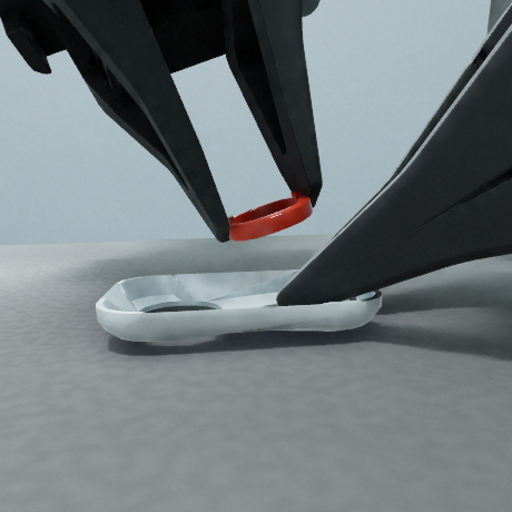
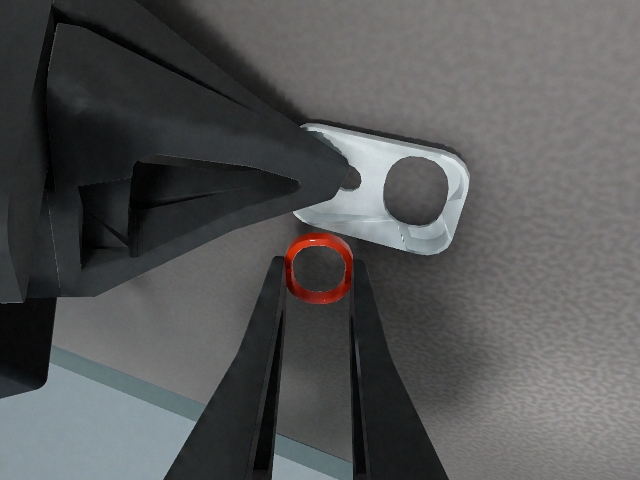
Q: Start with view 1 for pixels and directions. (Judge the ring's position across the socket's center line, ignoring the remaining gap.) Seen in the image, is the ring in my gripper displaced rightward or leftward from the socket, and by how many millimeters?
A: Rightward, 7.5 mm
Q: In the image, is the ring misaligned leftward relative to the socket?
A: No
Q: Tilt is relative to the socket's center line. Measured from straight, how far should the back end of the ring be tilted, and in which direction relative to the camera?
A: 5.1°, away from the camera
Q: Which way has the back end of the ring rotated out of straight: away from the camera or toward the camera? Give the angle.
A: Toward the camera, 5.1°
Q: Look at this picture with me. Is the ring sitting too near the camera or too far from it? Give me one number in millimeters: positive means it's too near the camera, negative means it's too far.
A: -25.3 mm
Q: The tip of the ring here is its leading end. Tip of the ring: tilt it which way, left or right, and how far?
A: 17.8° to the left
